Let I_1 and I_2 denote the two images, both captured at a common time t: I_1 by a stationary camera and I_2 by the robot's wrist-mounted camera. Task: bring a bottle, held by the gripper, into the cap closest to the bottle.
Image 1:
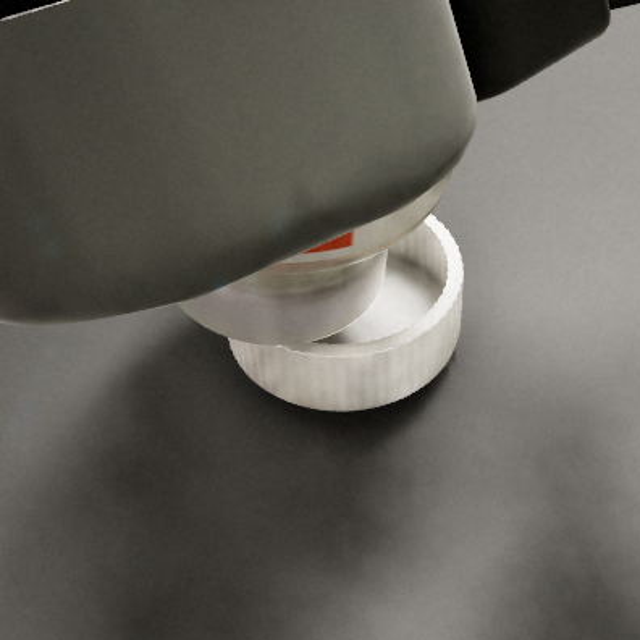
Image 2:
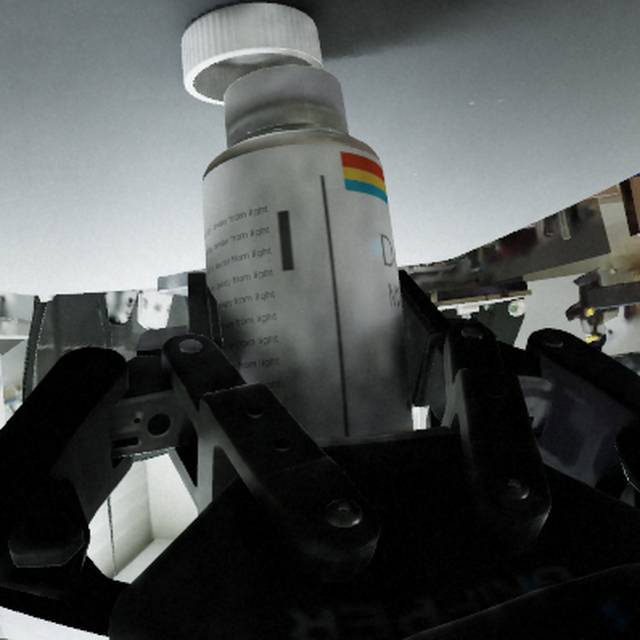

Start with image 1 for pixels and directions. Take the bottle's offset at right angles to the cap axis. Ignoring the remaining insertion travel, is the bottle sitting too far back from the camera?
No.
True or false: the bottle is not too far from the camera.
True
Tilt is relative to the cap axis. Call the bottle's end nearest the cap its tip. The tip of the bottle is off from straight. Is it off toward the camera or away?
away
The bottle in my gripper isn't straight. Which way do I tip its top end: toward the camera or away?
Away from the camera.
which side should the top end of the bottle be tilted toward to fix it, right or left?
left
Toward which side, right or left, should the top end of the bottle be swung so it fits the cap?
left
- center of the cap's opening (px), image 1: [342, 265]
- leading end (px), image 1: [275, 258]
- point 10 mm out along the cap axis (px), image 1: [339, 218]
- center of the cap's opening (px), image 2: [254, 80]
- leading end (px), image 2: [282, 96]
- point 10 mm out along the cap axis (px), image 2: [257, 112]
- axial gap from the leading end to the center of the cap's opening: 3 mm
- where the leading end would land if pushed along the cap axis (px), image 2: [281, 86]
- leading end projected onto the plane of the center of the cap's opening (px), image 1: [277, 273]
